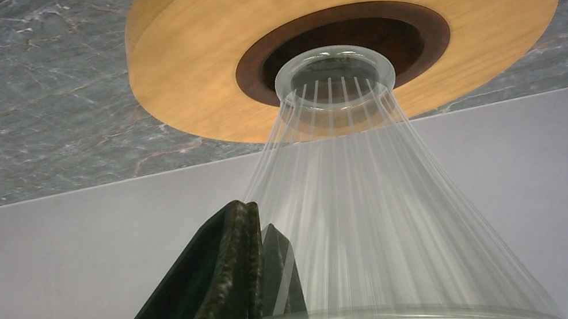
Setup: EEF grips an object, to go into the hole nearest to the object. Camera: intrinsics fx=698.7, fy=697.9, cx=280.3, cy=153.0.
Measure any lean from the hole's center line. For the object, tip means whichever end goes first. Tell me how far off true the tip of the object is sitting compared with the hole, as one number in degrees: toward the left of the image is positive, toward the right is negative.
-5.7°
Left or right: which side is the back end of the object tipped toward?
Left
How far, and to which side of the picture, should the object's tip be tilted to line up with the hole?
5.7° to the left
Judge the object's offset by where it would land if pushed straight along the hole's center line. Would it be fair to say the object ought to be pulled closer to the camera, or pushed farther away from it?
pushed
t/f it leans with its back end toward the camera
true
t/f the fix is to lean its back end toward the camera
false
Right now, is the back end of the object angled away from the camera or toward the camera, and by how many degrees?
Toward the camera, 8.2 degrees
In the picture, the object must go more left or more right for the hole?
More right
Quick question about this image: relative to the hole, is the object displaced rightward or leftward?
It's displaced leftward.
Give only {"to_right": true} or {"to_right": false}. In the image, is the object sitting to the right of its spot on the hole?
{"to_right": false}
